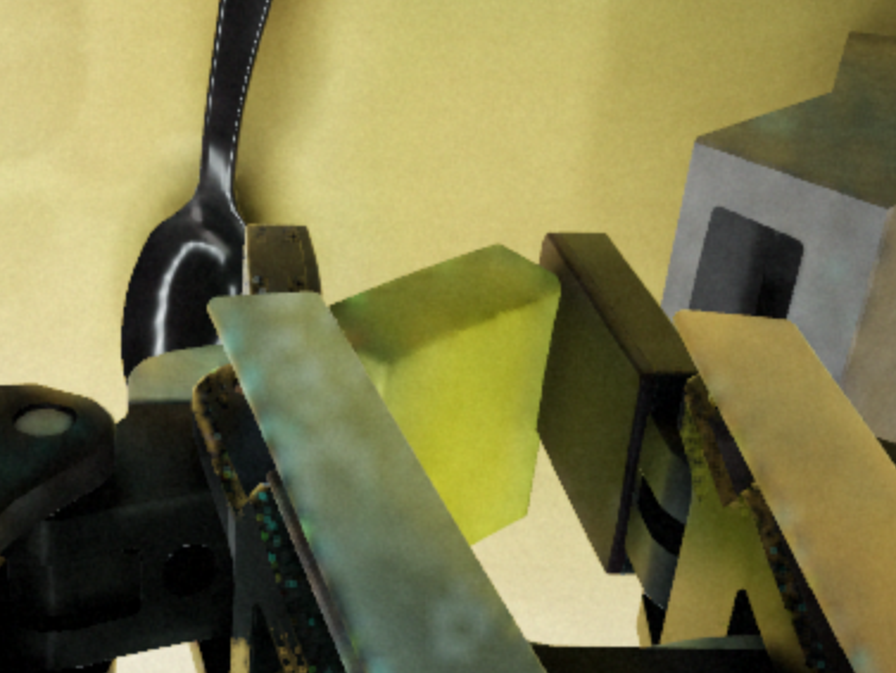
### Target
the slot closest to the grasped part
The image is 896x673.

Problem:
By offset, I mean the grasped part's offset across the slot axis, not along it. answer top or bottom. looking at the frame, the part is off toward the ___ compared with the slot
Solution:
top
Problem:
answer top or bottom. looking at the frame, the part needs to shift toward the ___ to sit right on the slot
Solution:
bottom
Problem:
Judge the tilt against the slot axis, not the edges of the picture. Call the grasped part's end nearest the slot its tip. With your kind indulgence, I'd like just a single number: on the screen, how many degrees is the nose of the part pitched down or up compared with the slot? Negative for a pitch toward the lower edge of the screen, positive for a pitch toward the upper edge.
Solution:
+2°
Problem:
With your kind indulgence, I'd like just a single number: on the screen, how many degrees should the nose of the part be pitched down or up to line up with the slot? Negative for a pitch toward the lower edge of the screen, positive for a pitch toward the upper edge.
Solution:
-2°
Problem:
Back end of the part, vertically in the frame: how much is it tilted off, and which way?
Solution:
2°, down
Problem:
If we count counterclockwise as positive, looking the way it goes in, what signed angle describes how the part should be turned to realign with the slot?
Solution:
2°
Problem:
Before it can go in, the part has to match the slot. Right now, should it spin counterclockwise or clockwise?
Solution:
counterclockwise
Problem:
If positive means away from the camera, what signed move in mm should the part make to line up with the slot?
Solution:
+4.8 mm
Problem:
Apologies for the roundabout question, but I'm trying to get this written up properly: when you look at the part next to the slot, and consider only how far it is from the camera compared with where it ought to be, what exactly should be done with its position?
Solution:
Move it farther from the camera
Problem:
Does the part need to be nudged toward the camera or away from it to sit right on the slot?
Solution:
Away from it
